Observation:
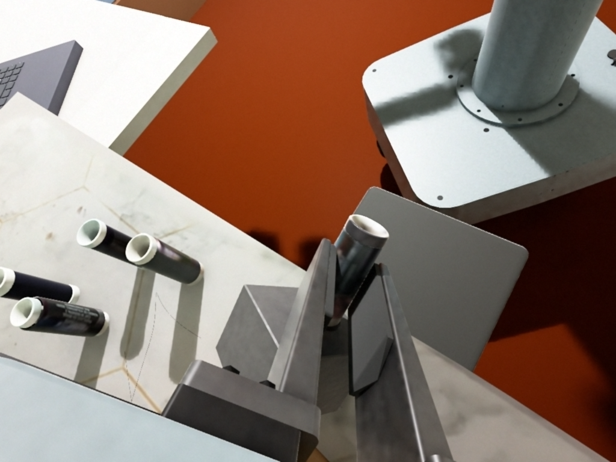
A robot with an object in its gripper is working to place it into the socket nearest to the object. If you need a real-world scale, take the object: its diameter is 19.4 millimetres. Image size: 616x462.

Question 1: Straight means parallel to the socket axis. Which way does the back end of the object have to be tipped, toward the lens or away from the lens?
Away from the lens
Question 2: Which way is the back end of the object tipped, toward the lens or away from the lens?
Toward the lens
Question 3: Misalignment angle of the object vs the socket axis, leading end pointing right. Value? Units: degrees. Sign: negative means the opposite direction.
0
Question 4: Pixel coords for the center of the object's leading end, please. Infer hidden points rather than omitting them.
(322, 312)
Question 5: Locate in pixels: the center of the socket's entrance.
(319, 314)
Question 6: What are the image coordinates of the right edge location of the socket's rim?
(340, 326)
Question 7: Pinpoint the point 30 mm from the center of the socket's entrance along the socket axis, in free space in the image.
(347, 265)
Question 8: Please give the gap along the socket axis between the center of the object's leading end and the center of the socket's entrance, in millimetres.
1.9
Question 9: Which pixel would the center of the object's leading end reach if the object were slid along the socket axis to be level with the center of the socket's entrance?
(320, 315)
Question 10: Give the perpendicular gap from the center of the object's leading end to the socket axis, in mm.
0.5
